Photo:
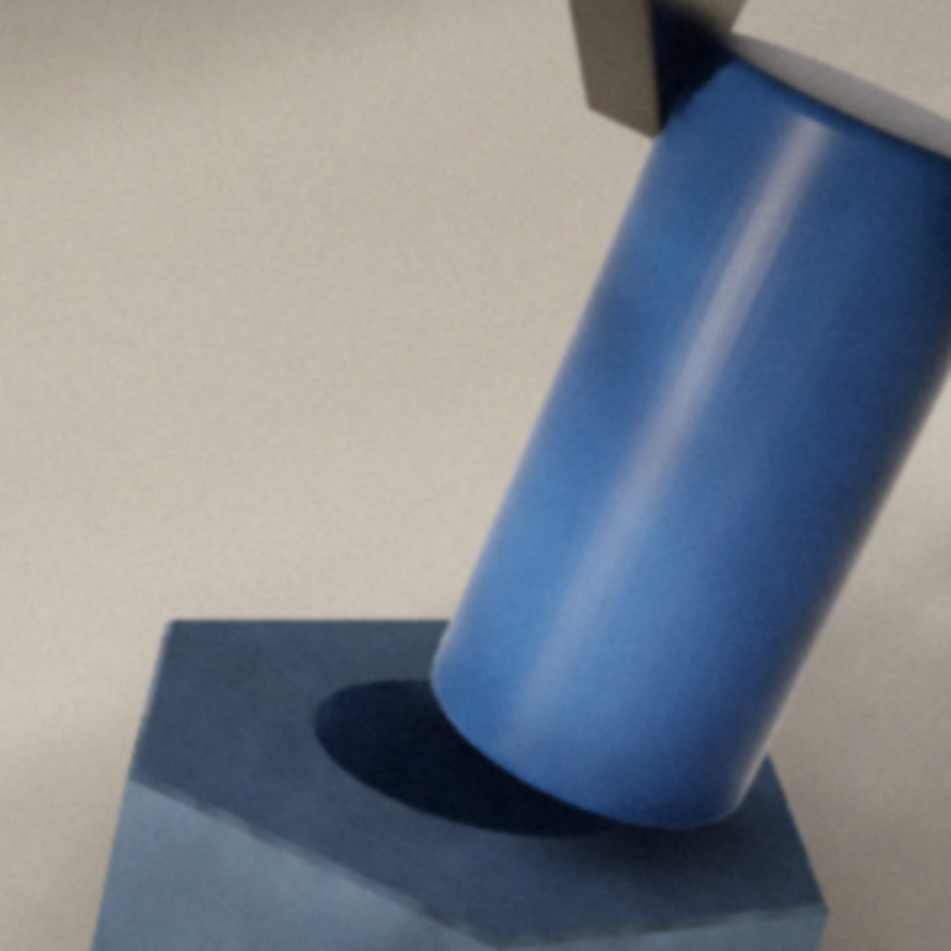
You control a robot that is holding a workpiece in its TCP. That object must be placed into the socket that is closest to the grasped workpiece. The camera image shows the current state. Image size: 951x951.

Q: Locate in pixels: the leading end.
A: (584, 737)
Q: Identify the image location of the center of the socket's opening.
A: (482, 754)
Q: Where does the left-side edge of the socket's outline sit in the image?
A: (316, 709)
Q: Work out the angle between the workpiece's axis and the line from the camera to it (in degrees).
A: 66
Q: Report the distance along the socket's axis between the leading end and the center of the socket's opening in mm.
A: 4 mm
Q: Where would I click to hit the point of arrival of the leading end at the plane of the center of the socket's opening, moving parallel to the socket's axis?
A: (572, 781)
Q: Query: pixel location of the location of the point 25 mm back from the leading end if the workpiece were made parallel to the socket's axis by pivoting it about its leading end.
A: (661, 462)
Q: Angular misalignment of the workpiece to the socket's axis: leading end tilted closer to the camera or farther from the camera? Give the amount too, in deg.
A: 2° farther
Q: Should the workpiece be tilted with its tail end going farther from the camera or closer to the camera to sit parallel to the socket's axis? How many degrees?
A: 2° farther
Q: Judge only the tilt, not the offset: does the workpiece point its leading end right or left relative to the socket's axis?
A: left
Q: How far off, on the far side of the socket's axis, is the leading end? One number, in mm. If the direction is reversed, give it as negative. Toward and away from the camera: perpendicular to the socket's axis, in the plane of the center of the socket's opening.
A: -1
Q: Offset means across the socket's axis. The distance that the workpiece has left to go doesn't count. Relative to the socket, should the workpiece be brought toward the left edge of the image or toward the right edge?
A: It should be brought toward the left edge.
